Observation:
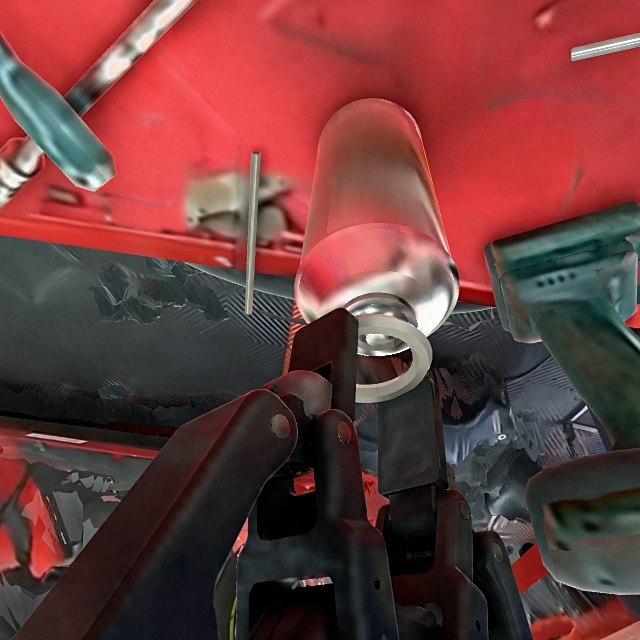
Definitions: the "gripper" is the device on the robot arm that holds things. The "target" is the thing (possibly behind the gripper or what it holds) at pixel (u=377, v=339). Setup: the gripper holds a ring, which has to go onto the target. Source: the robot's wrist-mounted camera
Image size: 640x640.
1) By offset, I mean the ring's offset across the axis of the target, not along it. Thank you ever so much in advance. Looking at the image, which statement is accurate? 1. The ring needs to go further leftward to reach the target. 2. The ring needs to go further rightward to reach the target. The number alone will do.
2
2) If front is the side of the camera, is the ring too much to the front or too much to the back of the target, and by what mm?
Too much to the front, 5.6 mm.
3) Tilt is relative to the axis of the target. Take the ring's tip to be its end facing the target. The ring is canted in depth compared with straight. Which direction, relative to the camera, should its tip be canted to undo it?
Away from the camera
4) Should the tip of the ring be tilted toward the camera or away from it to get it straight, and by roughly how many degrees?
Away from the camera, 1.7°
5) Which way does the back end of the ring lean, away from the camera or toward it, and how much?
Away from the camera, 1.7 degrees.
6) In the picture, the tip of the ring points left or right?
left
